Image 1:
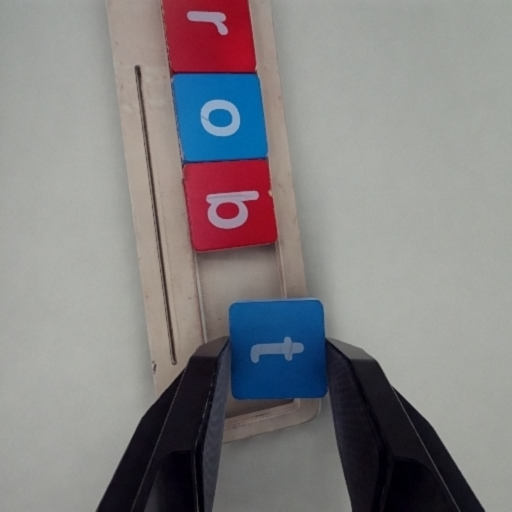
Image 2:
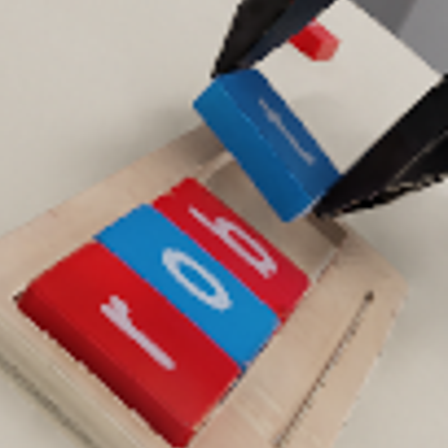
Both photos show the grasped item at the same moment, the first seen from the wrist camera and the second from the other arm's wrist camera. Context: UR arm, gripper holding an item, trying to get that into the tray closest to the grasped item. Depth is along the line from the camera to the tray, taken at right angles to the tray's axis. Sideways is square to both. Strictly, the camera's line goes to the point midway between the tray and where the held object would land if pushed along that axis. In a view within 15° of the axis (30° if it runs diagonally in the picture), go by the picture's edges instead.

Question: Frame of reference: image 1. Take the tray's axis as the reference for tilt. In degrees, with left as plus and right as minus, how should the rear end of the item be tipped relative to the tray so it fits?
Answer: -14°
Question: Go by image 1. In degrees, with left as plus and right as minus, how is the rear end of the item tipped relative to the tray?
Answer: +14°
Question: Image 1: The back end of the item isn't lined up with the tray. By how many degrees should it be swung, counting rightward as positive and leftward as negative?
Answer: +14°
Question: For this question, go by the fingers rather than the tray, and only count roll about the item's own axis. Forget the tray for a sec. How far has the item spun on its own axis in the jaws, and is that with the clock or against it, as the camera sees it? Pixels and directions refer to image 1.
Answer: 4 degrees against the clock
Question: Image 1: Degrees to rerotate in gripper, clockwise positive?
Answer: +4°
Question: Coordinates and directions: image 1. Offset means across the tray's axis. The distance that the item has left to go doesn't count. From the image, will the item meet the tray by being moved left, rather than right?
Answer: Yes
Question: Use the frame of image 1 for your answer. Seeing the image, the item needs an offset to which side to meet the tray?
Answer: The left
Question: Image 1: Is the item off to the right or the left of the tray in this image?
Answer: The right
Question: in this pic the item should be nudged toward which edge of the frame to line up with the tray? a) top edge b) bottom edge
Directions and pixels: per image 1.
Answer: a
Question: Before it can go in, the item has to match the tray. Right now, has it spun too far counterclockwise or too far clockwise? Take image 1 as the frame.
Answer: clockwise
